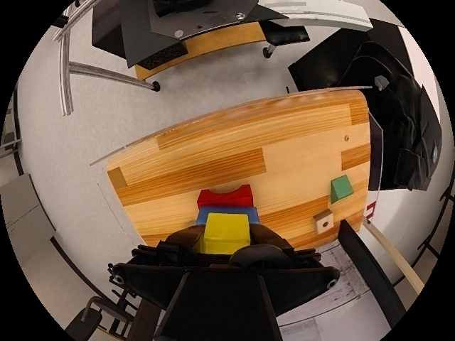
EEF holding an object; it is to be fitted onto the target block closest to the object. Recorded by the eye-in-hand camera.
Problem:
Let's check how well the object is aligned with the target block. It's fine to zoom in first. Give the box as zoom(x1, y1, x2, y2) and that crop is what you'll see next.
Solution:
zoom(140, 150, 280, 290)
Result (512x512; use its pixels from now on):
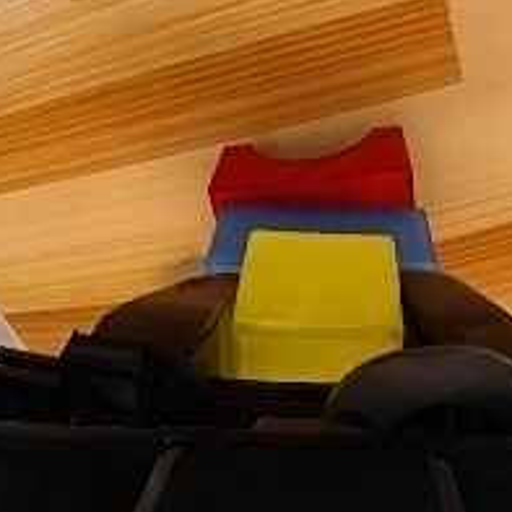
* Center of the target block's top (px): (321, 305)
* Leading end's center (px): (319, 281)
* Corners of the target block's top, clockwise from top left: (203, 259), (440, 263), (428, 341), (214, 337)
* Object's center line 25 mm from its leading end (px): (316, 363)
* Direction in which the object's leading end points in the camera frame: [0.02, -0.33, 0.94]
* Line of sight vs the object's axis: 40.0 deg
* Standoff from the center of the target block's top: 14.8 mm
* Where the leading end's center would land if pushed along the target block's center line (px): (321, 243)
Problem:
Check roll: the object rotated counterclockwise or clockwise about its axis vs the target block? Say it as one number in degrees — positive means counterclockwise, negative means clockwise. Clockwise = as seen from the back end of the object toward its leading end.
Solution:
-2.0
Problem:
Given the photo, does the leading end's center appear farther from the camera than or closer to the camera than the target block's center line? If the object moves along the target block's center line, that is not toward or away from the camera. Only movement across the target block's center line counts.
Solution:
Closer
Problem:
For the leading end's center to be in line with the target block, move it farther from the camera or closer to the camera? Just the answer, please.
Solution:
Farther
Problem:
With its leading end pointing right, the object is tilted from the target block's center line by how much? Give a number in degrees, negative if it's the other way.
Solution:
-0.3
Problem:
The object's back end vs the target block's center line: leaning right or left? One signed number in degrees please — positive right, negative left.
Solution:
0.3
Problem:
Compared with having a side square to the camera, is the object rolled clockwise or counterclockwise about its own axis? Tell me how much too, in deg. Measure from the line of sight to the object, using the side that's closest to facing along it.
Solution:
Clockwise, 0.5 deg
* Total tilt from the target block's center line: 0.4 deg
